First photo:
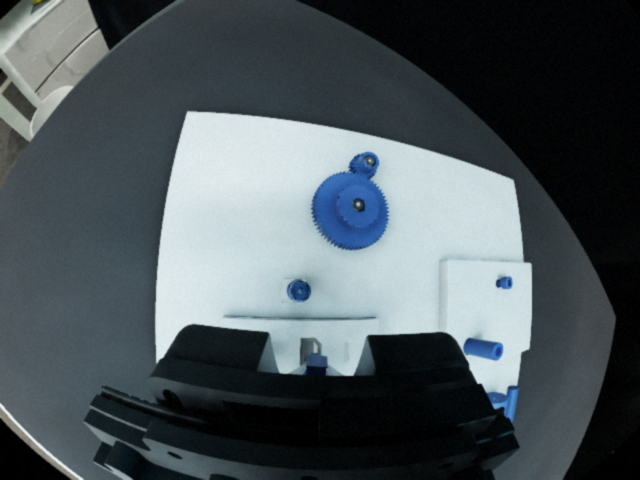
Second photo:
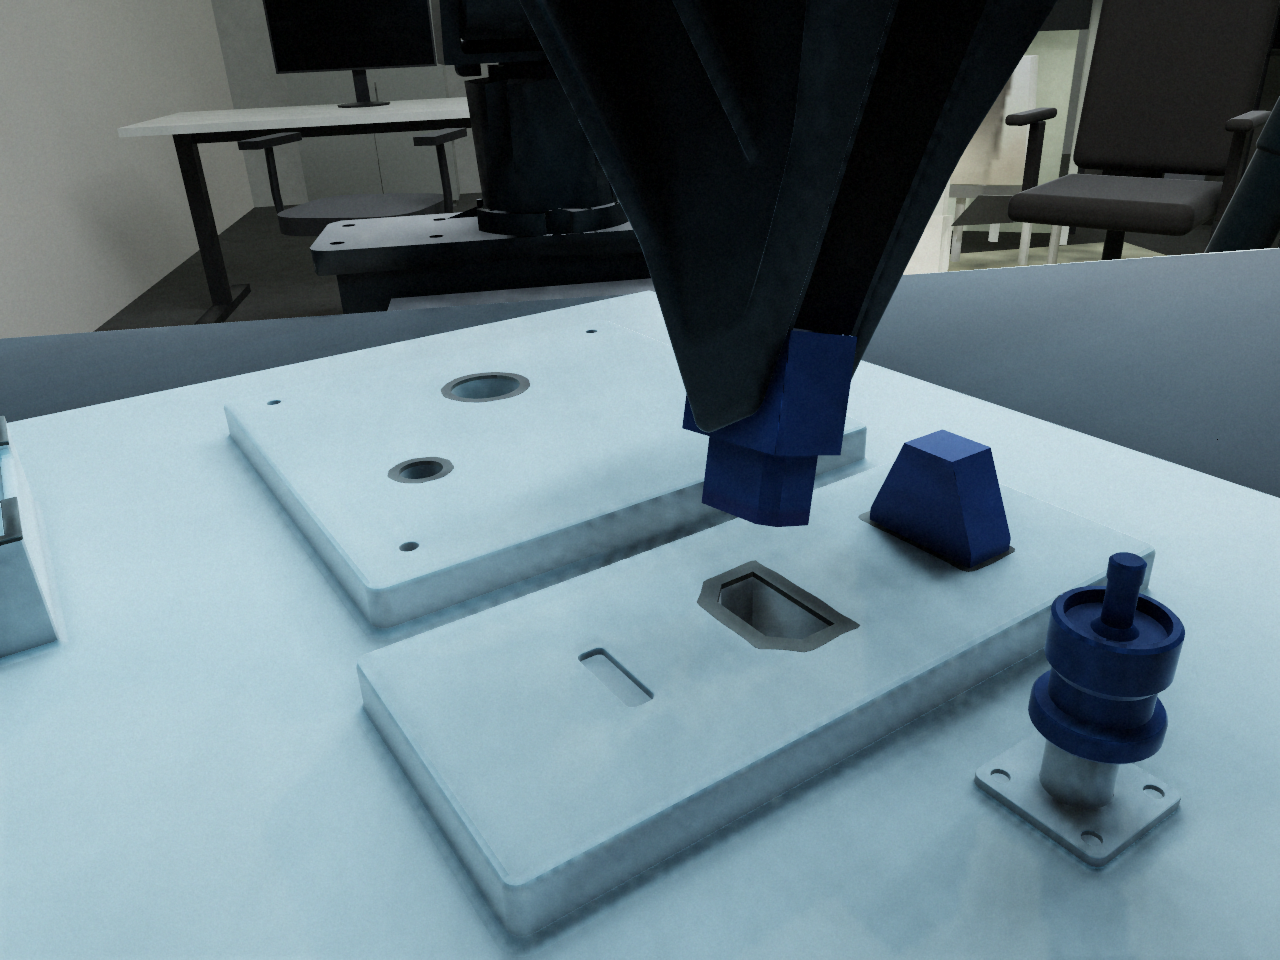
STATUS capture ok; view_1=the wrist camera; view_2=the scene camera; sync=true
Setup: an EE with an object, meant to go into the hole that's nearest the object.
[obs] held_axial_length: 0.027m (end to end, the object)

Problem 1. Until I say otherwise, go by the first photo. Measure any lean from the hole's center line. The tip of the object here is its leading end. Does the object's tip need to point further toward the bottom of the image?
Yes
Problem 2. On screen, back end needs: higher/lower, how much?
Higher, 6.8°
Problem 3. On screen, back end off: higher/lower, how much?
Lower, 6.8°
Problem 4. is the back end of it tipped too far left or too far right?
left
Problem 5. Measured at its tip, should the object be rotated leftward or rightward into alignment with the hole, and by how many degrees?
Leftward, 15.2°
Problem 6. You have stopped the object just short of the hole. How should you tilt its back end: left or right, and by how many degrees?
Right, 15.2°
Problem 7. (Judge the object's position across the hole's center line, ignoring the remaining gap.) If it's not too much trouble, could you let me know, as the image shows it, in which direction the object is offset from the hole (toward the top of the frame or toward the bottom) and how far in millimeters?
Toward the bottom of the frame, 4 mm
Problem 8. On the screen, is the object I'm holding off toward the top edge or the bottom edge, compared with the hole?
bottom
